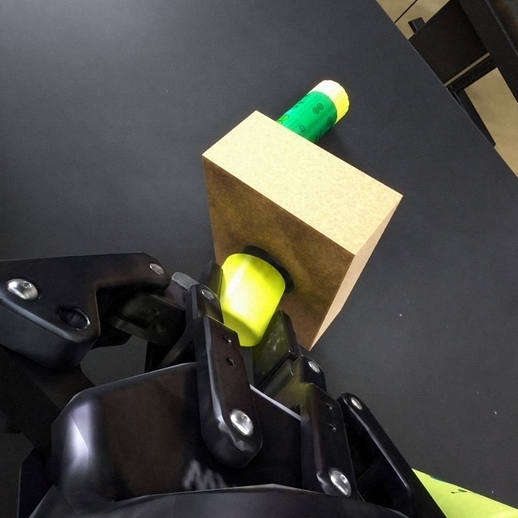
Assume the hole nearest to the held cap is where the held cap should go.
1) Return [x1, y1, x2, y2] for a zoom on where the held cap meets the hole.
[170, 210, 350, 390]
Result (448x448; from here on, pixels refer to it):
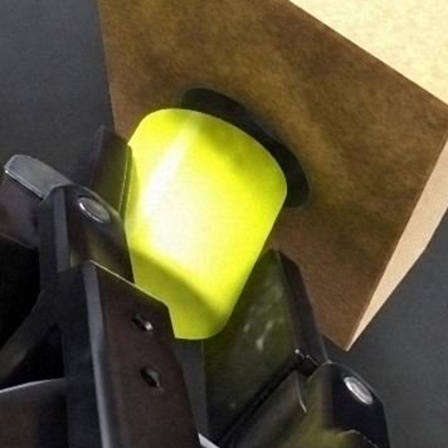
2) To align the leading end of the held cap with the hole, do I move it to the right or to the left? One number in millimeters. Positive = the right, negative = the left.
+2.7
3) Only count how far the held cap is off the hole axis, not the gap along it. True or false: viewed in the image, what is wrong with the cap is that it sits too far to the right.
False
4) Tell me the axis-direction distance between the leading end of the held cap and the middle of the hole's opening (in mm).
8.6 mm
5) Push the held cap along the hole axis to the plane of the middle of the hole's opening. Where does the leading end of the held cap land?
(239, 133)
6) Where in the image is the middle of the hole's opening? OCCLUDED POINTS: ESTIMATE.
(243, 149)
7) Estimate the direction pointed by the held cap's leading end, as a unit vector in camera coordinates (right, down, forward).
[0.40, -0.74, 0.55]
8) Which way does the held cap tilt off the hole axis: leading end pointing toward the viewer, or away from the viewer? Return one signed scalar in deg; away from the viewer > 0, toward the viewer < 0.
+10
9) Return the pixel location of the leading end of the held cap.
(211, 163)
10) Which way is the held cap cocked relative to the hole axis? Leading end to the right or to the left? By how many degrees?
left, 13°
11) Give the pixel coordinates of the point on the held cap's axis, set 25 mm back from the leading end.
(153, 272)
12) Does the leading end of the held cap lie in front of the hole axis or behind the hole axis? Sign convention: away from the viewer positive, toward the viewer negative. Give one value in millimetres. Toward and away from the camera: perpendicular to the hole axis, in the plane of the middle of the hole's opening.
-4.7
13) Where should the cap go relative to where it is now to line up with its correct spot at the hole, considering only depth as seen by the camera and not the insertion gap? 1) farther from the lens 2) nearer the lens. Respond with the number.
1
